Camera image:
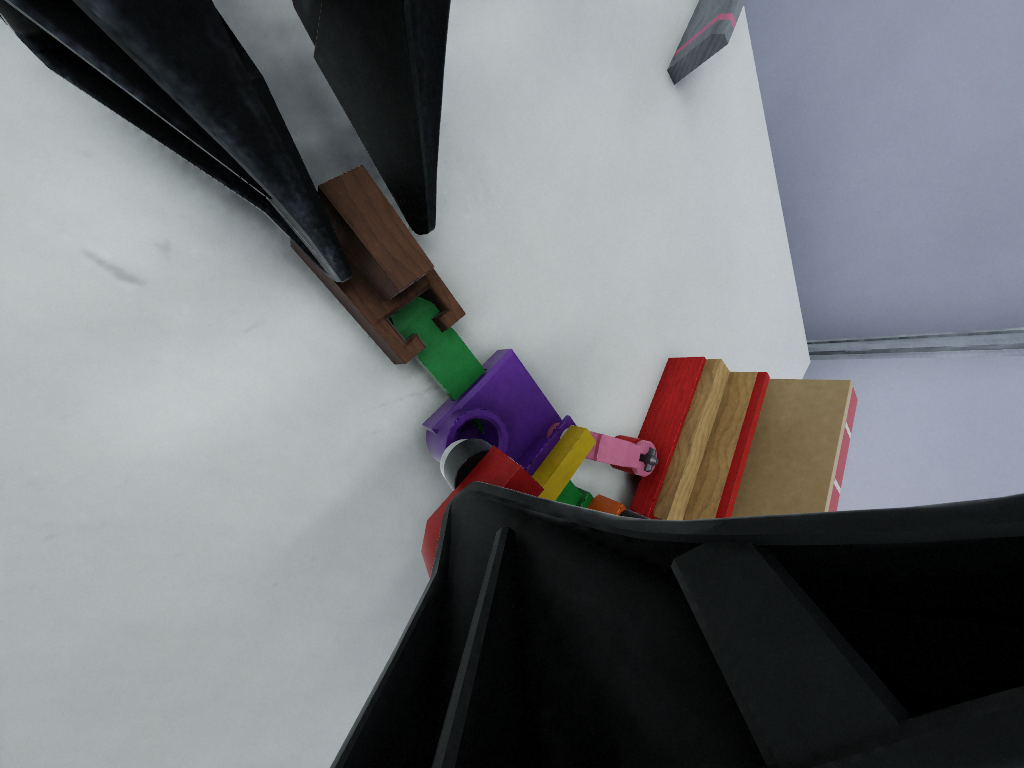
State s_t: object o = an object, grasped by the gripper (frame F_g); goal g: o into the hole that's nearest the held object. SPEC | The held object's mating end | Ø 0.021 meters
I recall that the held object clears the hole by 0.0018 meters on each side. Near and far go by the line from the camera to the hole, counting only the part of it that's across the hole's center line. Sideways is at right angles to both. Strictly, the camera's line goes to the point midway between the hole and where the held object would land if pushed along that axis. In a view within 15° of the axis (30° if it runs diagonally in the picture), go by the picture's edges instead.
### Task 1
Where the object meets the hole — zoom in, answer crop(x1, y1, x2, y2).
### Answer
crop(360, 350, 550, 540)
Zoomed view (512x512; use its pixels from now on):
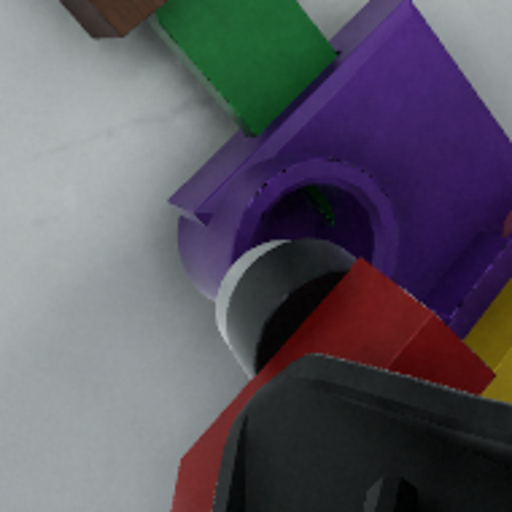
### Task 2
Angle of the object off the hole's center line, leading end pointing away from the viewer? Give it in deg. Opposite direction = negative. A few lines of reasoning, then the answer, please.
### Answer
Leading end at (274, 296)
20 mm back along its center line: (314, 342)
If it were straight, that would be at (329, 327)
The difference has a component of 6.7 px toward the viewer
At about 5.6 px/mm, that's 6.7 / 5.6 = 1.2 mm
Its rear end leans asin(1.2 / 20) = 3° that way, so its leading end points away from the viewer
So: 3
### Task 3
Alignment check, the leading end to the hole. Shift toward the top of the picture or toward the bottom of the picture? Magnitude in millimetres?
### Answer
up, 10.1 mm
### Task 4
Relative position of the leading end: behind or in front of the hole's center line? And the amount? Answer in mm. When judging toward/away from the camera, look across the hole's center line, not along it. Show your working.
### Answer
Leading end at (274, 296), hole at (319, 252)
Gap along the axis ≈ 3.6 mm
Pushed straight in, it lands at (265, 291)
Its miss has a component of 32.0 px toward the viewer
Scale that way ≈ 4.93 px/mm
Offset = 32.0 / 4.93 = 6.5 mm
So: in front, 6.5 mm
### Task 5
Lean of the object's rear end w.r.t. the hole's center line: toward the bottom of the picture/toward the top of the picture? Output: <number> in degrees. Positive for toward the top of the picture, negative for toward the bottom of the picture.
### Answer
-8
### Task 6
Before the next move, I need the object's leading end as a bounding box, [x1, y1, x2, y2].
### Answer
[214, 238, 330, 354]
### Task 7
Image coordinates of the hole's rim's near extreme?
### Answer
(259, 222)
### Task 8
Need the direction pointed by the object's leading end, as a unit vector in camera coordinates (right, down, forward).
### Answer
[-0.44, -0.13, 0.89]
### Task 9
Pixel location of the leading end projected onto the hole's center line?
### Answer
(329, 256)
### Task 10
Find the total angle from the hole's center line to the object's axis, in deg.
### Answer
9 deg
